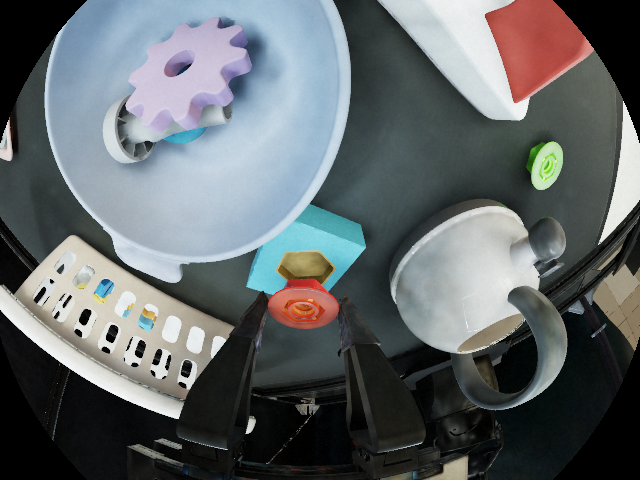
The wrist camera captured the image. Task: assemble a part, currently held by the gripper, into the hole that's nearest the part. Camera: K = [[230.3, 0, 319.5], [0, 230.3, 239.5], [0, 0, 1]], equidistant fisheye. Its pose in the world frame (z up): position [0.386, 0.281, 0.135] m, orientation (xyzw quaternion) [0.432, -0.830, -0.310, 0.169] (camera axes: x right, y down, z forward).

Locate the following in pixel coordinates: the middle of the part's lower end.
[304, 293]
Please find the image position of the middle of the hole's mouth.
[305, 269]
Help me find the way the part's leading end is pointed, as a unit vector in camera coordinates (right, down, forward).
[-0.01, -0.60, 0.80]
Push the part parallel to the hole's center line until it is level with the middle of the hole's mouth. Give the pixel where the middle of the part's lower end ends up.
[304, 269]
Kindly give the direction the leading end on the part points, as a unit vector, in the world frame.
[-0.07, 0.04, -1.00]
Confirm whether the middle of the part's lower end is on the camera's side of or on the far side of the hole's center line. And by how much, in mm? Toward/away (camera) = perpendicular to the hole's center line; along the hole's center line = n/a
0.0 mm
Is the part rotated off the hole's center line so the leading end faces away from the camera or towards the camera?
away
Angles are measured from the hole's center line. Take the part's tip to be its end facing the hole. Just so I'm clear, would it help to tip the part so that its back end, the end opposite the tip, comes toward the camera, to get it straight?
No
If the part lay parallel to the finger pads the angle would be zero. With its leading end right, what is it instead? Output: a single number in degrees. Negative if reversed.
0
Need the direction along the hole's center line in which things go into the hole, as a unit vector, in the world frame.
[0.00, 0.00, -1.00]
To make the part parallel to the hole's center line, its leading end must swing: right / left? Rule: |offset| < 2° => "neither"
neither
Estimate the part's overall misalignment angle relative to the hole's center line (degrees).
4°
